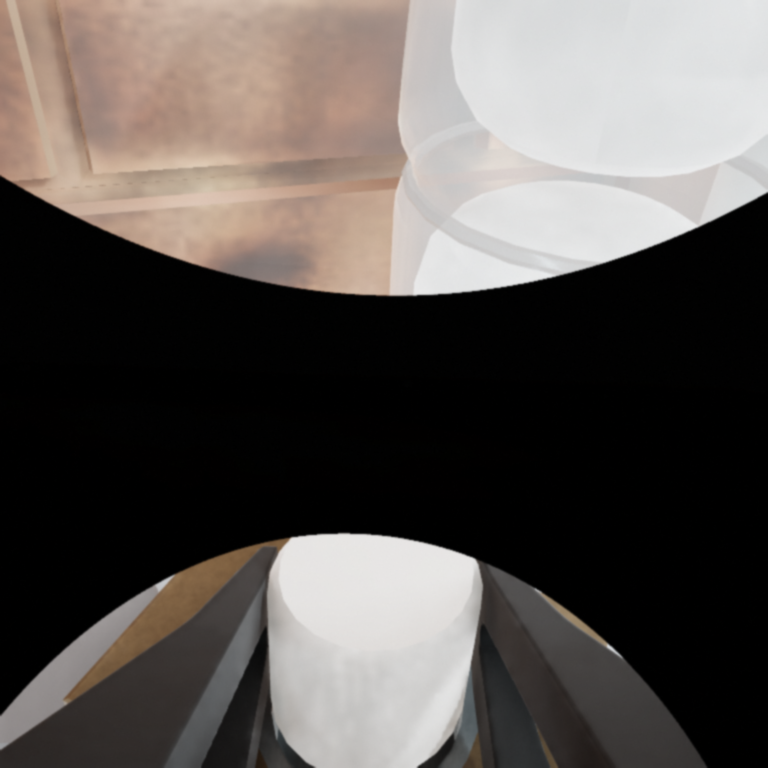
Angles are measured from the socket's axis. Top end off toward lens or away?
away
